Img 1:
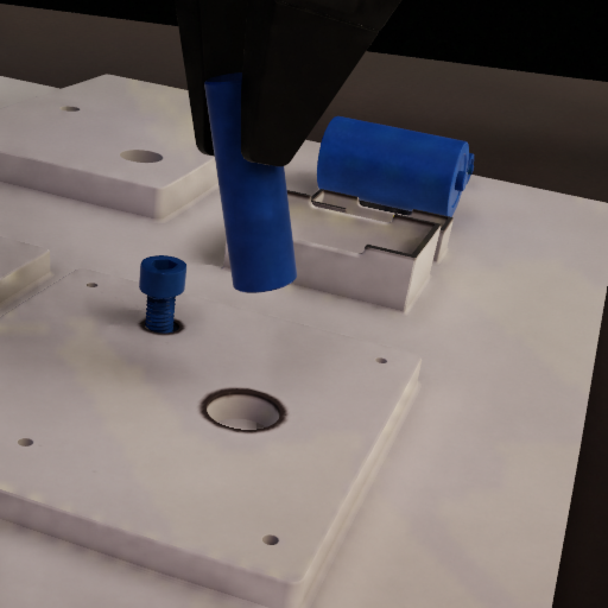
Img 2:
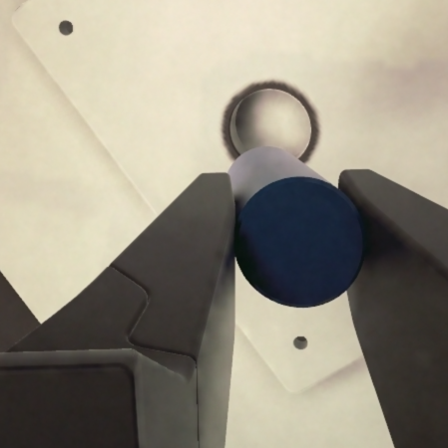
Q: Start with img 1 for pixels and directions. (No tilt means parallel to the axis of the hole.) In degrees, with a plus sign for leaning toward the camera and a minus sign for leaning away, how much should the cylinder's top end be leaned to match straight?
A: +4.9°
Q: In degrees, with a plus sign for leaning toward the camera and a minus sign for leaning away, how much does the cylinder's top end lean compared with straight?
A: -4.9°
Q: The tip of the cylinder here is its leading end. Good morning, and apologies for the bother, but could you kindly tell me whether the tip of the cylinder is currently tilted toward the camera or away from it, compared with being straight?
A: Toward
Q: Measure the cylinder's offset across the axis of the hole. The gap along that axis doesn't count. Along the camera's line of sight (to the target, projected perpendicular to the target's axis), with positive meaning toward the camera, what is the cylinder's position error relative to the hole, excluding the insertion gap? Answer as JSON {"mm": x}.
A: {"mm": -5.6}
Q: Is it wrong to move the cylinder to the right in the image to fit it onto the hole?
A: Yes
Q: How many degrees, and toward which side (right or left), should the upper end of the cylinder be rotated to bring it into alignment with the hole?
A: 13.4° to the right
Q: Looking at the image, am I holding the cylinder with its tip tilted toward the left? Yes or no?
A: No
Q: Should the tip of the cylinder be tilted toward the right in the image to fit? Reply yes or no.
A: no
